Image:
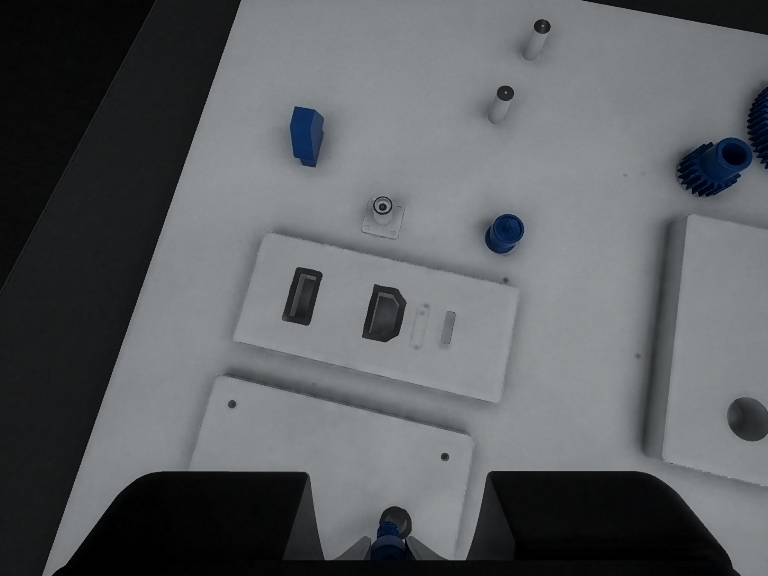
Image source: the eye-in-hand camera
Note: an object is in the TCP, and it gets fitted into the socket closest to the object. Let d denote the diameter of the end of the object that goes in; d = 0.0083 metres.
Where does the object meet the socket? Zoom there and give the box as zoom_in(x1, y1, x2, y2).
zoom_in(340, 476, 440, 576)
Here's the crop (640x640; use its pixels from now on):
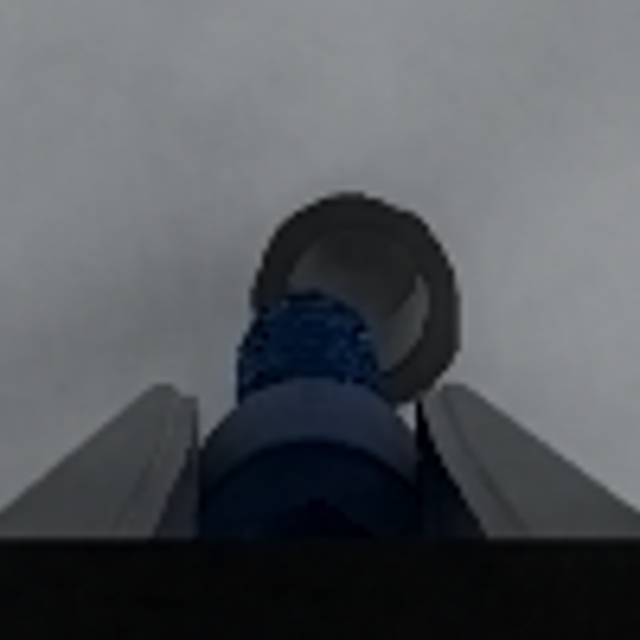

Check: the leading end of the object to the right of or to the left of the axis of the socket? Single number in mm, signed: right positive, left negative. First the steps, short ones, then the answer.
Leading end at (307, 364), socket at (356, 306)
Gap along the axis ≈ 9.8 mm
Pushed straight in, it lands at (307, 306)
Its miss has a component of 48.4 px left
Scale that way ≈ 16.23 px/mm
Offset = 48.4 / 16.23 = 3.0 mm
So: -3.0

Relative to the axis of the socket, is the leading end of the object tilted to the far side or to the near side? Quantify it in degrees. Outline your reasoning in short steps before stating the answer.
If it were straight, the object would be seen about 18° from end-on
It's seen about 19° from end-on
Its tail end leans 19 - 18 = 1° to the far side, so its leading end points to the near side
So: near side, 1 deg

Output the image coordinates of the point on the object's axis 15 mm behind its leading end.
(310, 469)

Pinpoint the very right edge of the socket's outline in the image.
(428, 305)

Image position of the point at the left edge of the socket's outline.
(284, 307)

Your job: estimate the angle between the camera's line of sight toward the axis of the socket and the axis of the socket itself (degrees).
17 deg

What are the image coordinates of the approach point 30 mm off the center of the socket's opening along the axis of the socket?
(365, 505)

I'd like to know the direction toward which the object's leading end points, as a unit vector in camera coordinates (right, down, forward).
[0.00, 0.19, 0.98]

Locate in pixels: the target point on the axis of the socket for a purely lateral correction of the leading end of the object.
(358, 363)
